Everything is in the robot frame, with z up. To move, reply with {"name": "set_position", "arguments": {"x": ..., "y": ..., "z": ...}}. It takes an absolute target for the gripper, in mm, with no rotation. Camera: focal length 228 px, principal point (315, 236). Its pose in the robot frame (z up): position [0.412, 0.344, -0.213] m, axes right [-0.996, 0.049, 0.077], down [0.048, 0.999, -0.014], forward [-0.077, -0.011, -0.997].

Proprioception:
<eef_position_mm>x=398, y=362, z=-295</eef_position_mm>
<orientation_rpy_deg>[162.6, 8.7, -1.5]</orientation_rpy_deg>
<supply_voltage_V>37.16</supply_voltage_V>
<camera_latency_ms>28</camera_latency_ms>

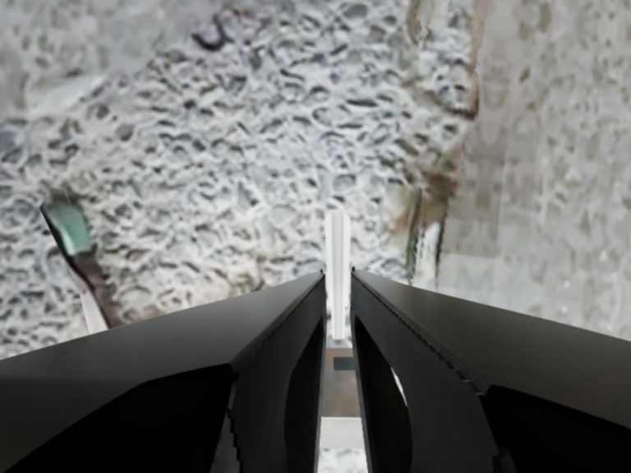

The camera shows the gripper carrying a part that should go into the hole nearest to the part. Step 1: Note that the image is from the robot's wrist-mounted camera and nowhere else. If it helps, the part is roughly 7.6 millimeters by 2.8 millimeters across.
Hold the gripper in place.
{"name": "set_position", "arguments": {"x": 398, "y": 362, "z": -295}}
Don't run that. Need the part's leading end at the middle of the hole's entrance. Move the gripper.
{"name": "set_position", "arguments": {"x": 394, "y": 379, "z": -303}}
